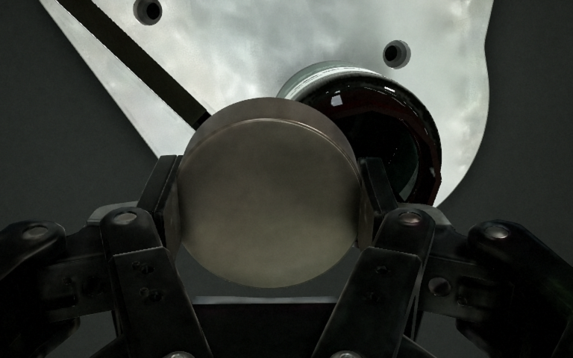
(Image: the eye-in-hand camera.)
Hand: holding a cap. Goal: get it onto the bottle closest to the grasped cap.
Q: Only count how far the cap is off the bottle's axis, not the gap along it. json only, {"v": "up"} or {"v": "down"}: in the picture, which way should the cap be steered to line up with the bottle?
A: {"v": "down"}
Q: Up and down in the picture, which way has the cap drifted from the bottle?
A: Up
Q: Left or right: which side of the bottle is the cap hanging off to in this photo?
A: left
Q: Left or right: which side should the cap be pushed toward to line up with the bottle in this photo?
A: right
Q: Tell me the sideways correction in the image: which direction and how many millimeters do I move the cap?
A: Right, 31.9 mm
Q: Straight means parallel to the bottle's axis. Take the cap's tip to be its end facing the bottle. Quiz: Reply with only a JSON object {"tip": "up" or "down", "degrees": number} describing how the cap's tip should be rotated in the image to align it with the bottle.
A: {"tip": "down", "degrees": 12}
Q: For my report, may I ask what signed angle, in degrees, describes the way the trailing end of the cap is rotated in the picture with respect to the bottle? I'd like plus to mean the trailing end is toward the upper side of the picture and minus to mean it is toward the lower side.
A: -12°
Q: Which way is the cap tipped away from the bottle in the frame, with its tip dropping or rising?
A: rising
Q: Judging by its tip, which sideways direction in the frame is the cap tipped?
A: Right
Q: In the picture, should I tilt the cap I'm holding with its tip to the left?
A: Yes
